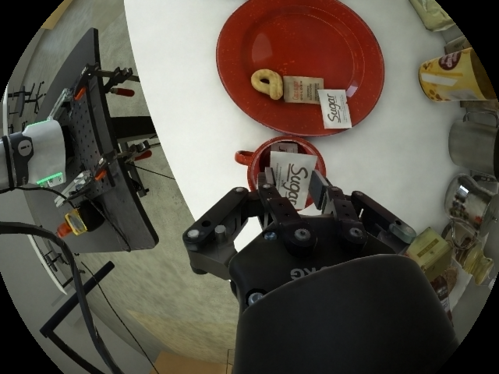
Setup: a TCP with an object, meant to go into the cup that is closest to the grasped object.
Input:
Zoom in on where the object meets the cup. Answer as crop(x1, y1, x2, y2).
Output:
crop(210, 90, 340, 220)
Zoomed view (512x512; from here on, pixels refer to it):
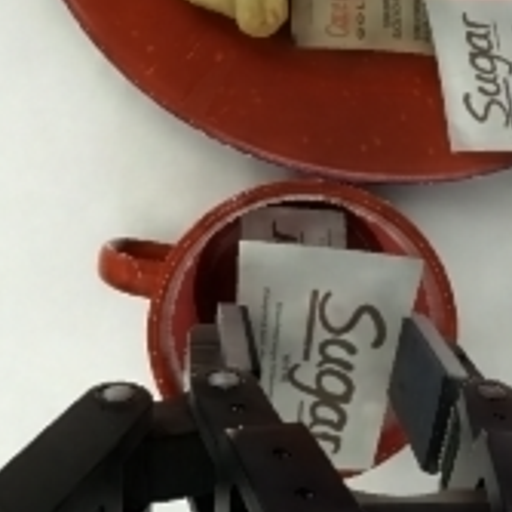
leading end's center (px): (311,370)
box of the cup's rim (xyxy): [159, 193, 447, 476]
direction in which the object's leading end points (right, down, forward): [0.12, -0.55, 0.83]
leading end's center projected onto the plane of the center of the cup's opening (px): (305,335)
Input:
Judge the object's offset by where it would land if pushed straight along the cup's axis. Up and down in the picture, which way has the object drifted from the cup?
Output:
Up
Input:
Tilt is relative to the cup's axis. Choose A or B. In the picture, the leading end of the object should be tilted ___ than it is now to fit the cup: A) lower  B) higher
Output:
A
